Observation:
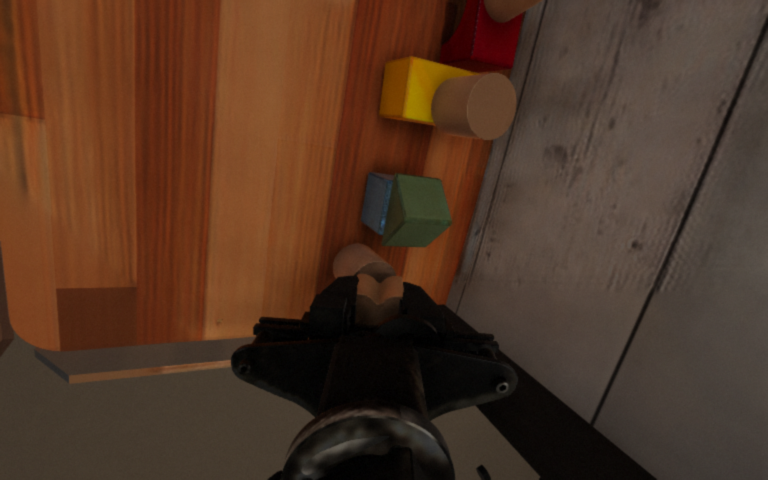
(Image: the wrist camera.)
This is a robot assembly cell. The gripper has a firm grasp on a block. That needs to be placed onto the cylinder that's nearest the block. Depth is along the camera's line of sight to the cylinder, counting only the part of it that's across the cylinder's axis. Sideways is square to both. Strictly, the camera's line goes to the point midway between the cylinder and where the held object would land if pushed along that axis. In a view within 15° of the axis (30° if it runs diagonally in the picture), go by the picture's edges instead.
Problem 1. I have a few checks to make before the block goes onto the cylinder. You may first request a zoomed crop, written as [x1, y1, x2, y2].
[310, 220, 430, 340]
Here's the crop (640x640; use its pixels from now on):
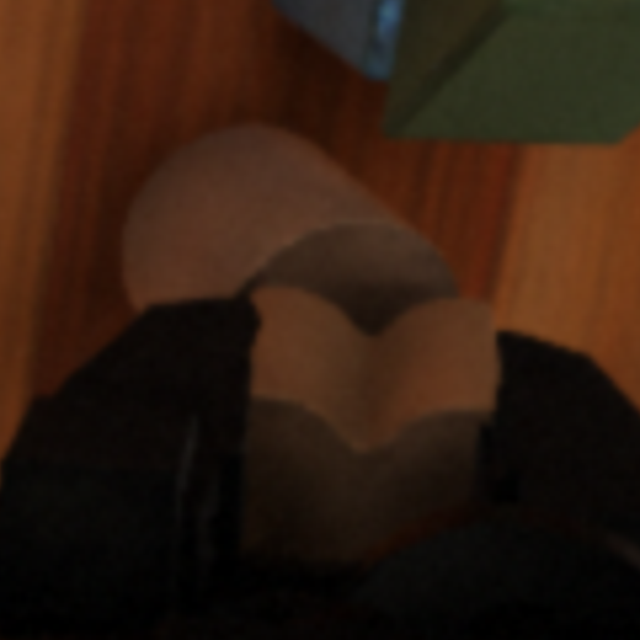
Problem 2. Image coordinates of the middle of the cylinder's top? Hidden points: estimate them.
x=340, y=347
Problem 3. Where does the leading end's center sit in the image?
x=365, y=402
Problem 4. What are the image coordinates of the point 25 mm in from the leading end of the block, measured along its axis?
x=359, y=524
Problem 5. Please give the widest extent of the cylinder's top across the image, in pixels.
277 px
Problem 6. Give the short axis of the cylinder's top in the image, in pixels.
222 px
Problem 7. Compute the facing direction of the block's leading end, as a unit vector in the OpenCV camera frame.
[0.00, -0.29, 0.96]
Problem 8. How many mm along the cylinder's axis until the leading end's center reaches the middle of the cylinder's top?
7.7 mm
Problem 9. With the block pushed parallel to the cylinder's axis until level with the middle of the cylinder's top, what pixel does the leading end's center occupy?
x=334, y=369
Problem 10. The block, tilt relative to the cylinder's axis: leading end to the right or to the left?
Right
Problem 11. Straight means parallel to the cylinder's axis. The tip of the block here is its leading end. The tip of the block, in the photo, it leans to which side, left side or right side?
right
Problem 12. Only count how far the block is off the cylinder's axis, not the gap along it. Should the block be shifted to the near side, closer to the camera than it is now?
Yes
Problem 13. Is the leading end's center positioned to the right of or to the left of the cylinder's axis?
Left
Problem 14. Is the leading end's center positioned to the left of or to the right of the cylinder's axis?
Left
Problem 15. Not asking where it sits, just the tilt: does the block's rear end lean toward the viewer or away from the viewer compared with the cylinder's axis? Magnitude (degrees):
Toward, 19°
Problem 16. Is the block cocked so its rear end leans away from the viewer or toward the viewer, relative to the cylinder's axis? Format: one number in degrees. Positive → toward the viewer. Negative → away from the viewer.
19
